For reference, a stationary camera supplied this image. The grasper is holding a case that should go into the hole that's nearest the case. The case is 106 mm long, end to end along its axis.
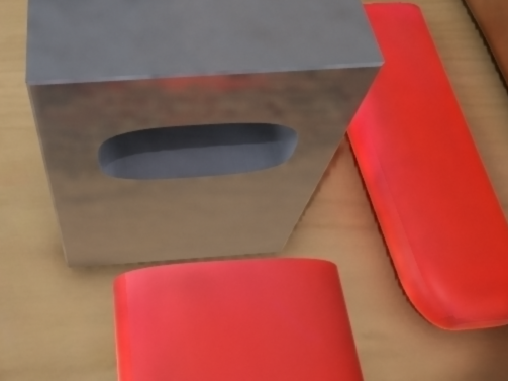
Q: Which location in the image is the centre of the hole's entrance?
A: (198, 152)

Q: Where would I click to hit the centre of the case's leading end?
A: (224, 280)

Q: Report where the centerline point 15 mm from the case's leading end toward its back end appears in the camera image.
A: (237, 363)

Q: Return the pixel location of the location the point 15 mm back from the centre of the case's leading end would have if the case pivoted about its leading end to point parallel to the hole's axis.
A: (238, 364)

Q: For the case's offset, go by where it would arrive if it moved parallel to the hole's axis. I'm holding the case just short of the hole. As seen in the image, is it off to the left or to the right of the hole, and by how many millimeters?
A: To the right, 1.3 mm

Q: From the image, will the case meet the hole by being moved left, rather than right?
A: Yes

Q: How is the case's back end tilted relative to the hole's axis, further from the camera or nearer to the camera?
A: nearer

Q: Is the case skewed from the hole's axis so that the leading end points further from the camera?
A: yes

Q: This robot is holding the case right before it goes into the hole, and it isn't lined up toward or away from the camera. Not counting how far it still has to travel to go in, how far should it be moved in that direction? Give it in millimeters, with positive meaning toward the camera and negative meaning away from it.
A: -9.7 mm

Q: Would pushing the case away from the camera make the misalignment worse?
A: No

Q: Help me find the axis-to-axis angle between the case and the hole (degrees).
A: 2°
